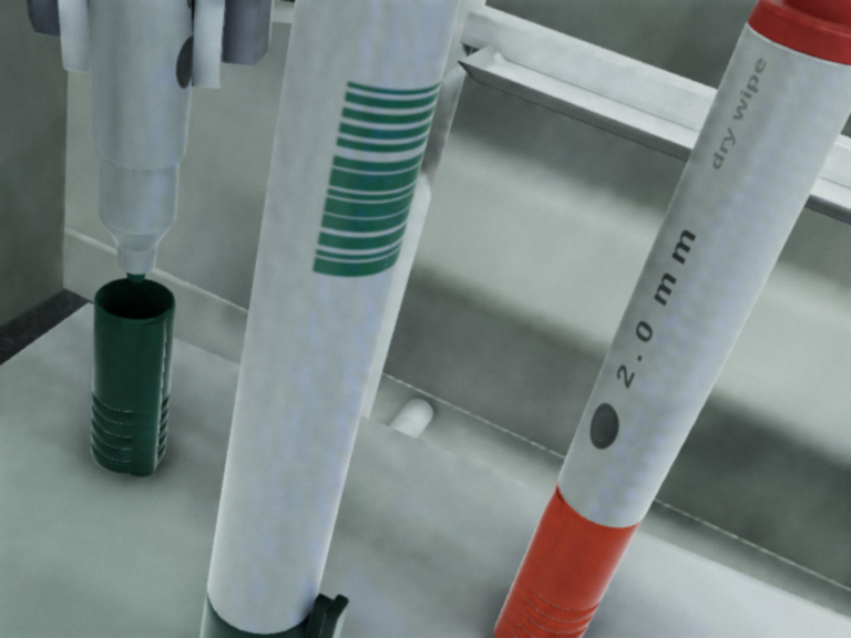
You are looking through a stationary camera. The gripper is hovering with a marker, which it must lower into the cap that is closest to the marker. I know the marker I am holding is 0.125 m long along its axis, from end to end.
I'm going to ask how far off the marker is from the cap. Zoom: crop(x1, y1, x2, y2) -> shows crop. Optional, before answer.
crop(10, 150, 210, 350)
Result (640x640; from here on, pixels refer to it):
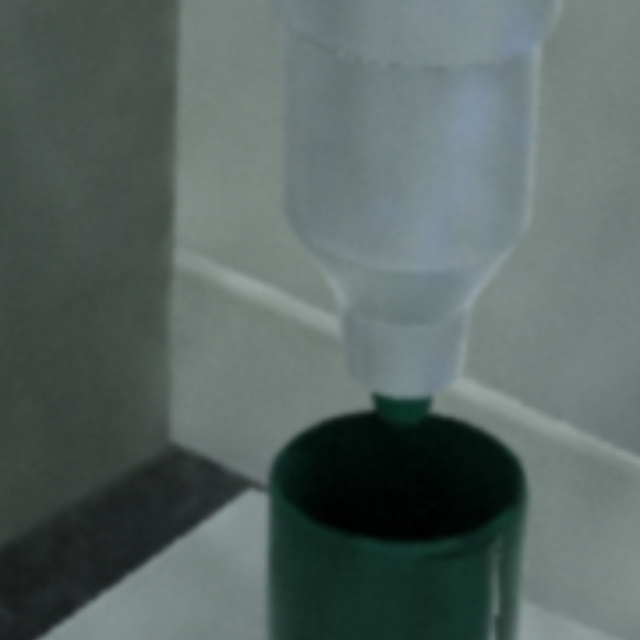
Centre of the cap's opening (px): (401, 477)
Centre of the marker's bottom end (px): (402, 418)
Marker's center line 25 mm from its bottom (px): (413, 74)
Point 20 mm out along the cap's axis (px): (421, 207)
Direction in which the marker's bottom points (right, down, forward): [-0.22, 0.77, 0.60]
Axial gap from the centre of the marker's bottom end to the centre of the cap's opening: 4.9 mm
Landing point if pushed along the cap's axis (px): (397, 481)
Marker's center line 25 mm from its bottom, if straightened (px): (427, 64)

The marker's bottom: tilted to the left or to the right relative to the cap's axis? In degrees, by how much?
Right, 1.7°

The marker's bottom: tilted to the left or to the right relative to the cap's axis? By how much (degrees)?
Right, 1.7°

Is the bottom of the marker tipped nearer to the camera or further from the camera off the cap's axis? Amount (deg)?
Further, 3.1°
